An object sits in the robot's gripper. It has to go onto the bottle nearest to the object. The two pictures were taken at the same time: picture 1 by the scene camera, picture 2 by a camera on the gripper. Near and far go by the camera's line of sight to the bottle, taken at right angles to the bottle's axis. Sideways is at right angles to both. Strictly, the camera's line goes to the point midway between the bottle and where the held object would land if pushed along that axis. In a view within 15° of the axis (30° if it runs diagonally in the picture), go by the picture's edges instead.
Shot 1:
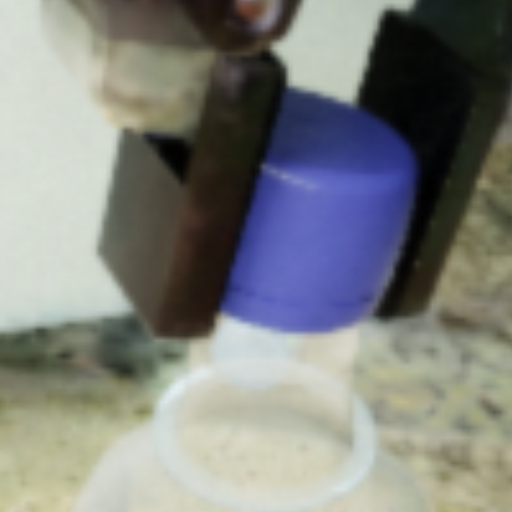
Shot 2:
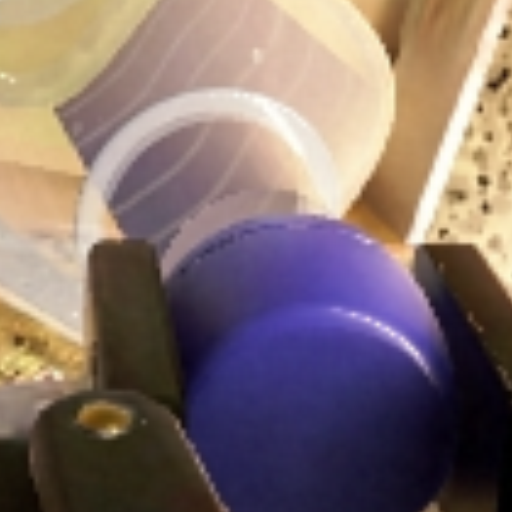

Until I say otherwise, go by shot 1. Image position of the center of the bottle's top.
[276, 331]
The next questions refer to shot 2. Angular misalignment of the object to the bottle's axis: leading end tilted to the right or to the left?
right
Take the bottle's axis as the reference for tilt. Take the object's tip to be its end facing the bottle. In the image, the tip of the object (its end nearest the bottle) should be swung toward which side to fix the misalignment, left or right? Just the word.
left
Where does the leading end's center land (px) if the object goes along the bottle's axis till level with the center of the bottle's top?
[258, 297]
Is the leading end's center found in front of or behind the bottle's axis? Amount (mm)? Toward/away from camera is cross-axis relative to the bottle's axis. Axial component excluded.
behind, 1.7 mm
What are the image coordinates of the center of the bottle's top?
[255, 284]
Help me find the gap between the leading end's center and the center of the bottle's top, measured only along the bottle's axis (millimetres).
8.4 mm
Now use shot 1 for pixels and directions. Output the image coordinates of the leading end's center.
[272, 275]
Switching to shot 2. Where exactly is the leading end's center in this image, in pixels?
[282, 332]
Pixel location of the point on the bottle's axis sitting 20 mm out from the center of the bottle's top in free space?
[315, 371]
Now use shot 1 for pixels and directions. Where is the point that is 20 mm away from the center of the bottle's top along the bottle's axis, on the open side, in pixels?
[289, 207]
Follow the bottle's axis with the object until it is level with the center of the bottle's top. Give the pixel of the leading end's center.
[267, 325]
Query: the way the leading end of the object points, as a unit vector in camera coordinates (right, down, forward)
[-0.30, 0.81, 0.51]
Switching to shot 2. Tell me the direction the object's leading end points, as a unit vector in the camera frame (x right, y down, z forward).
[-0.04, -0.38, 0.93]
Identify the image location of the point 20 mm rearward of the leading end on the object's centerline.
[311, 434]
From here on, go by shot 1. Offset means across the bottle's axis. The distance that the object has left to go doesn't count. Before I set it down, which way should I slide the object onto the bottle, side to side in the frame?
Right
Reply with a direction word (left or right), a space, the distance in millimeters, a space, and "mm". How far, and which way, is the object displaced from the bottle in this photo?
left 1.3 mm
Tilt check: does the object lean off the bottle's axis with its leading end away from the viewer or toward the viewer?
toward
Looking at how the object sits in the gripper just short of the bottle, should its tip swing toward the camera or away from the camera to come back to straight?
Its tip should swing 6.3° away from the camera.
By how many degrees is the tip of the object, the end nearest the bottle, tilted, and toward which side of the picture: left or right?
8.1° to the left
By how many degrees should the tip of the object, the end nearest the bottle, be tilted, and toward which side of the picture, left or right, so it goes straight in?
8.1° to the right
